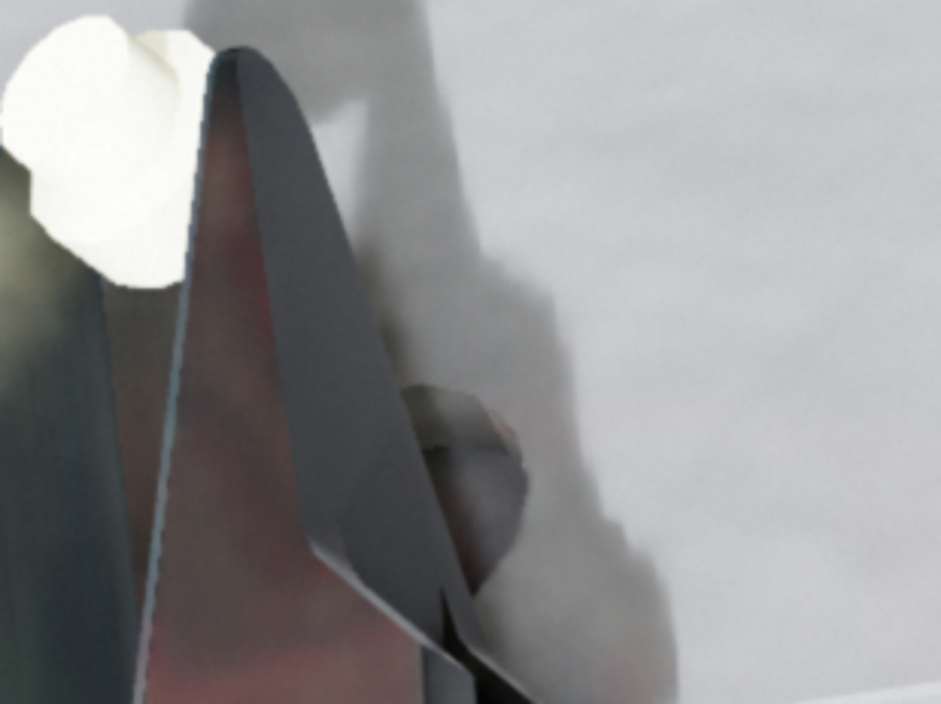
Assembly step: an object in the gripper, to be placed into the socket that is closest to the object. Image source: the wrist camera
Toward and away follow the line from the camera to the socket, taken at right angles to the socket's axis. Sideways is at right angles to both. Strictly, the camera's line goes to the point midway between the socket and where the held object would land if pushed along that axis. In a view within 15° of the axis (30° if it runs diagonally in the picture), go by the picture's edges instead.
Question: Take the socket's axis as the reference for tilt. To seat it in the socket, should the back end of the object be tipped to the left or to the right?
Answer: right
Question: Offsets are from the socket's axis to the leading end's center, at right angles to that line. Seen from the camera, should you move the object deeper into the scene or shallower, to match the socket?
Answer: Shallower
